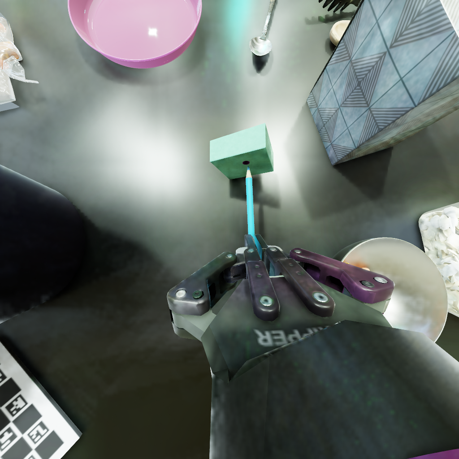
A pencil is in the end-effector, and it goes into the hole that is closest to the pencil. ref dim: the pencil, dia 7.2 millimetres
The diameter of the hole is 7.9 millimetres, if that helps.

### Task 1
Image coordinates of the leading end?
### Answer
[248, 166]
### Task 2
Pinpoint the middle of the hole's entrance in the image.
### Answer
[246, 162]
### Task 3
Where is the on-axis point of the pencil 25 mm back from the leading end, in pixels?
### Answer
[249, 187]
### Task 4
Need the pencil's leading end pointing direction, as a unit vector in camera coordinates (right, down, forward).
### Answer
[-0.04, -1.00, 0.02]
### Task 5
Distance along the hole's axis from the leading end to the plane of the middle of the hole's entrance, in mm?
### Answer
4.1 mm
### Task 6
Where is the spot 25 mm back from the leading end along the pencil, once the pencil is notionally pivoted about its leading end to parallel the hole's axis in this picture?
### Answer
[248, 187]
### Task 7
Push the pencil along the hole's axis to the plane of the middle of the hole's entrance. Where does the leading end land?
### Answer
[248, 162]
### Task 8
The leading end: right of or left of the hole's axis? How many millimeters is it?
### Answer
2.5 mm right
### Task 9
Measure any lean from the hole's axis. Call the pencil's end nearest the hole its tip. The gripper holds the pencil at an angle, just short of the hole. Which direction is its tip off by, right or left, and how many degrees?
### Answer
Left, 2 degrees
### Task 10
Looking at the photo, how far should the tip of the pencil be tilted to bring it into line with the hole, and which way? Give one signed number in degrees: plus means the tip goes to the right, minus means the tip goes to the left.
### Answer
2°
